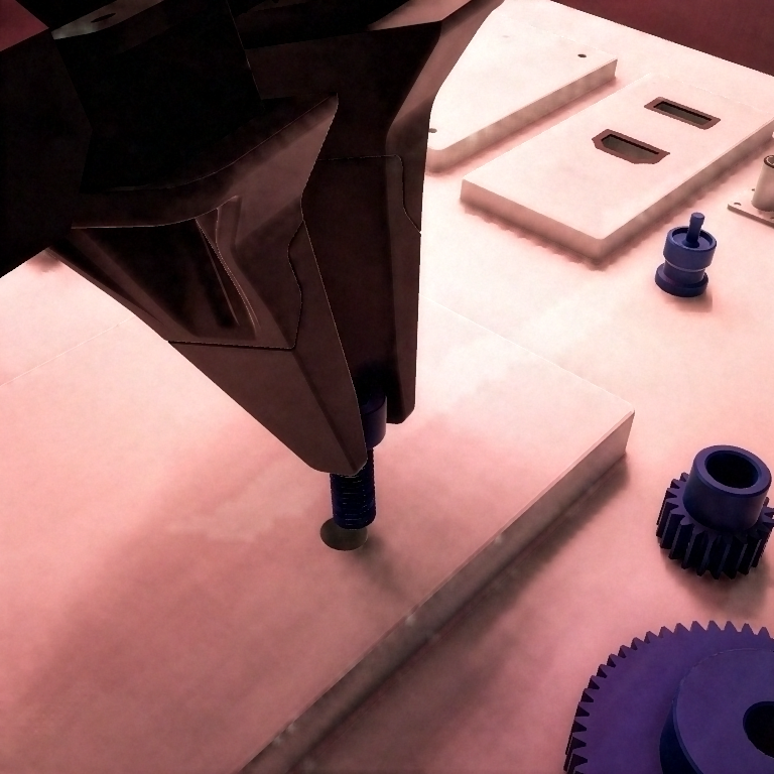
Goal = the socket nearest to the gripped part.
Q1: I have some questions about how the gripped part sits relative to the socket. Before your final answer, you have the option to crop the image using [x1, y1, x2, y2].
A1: [310, 460, 420, 570]
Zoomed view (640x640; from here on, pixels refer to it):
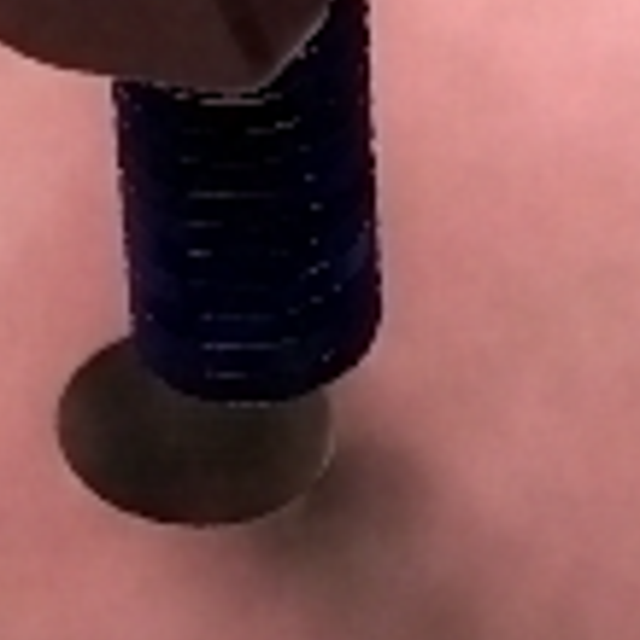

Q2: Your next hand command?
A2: Swing the gripped part's top 4 degrees right and 3 degrees to the near side, pivoting on its lower end. Shift the gripped part 1.8 mm left and 1.6 mm to the near side. Then push it straight in.
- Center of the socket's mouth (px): (195, 422)
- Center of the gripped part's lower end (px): (256, 329)
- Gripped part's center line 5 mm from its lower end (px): (253, 215)
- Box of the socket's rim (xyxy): [59, 326, 330, 522]
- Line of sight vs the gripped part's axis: 48 degrees
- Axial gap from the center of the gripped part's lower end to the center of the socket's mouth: 2.9 mm
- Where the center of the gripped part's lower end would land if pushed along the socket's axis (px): (252, 391)
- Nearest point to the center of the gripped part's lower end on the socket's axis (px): (199, 360)
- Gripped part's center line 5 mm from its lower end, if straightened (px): (263, 221)
